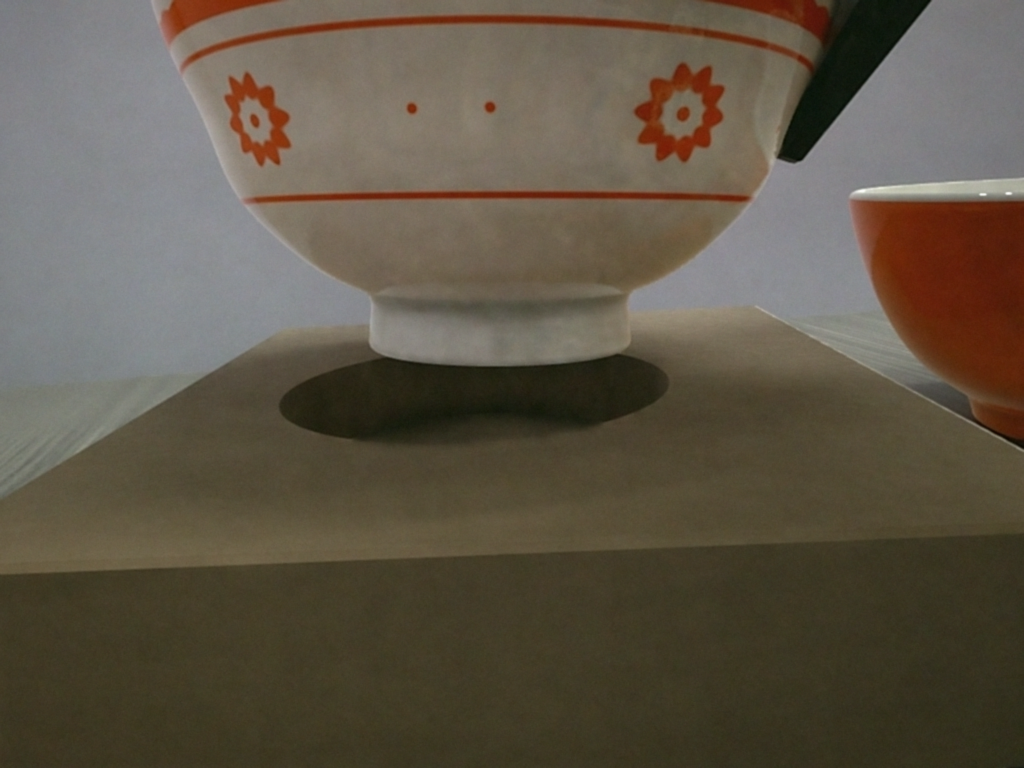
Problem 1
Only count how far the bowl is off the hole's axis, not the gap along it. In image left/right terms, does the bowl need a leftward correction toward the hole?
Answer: Yes
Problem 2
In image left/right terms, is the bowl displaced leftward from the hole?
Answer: No
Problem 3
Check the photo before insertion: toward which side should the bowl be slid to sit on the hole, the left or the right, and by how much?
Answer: The left, 5.2 mm
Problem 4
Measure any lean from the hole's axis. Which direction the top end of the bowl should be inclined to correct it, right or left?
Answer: It should be inclined to the left.
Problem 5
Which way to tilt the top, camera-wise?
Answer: Toward the camera.
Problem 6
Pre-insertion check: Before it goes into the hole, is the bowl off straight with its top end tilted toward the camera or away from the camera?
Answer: Its top end is tilted 3° away from the camera.
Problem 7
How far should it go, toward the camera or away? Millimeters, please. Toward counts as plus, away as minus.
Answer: +7.9 mm
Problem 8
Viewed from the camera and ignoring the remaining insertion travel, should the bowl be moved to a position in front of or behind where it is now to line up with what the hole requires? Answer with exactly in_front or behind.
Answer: in_front
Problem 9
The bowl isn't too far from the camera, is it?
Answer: Yes, it is.
